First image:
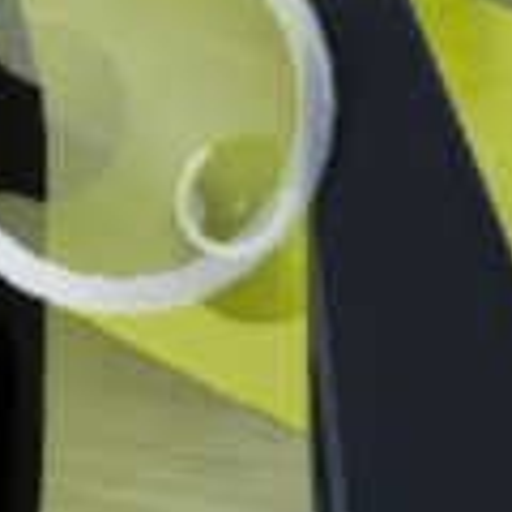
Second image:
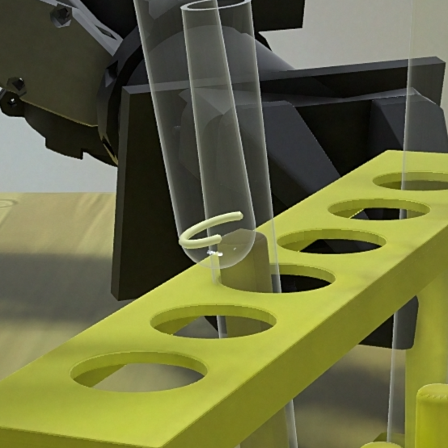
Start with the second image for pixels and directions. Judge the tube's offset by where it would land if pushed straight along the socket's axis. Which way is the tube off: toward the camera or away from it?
Away from the camera, 1.8 mm.

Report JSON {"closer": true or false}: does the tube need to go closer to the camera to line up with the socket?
{"closer": true}

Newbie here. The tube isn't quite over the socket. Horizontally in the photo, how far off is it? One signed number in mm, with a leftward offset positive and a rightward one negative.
-1.9 mm

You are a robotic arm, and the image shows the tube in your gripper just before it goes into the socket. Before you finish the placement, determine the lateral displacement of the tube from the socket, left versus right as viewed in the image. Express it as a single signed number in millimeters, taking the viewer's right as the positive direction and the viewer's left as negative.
+1.9 mm

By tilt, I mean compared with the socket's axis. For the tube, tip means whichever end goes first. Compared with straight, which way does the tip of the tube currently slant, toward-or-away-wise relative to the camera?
Away from the camera

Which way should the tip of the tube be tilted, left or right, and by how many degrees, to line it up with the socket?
Left, 9 degrees

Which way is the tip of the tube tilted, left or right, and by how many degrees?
Right, 9 degrees

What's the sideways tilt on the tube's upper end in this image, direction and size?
Left, 9°
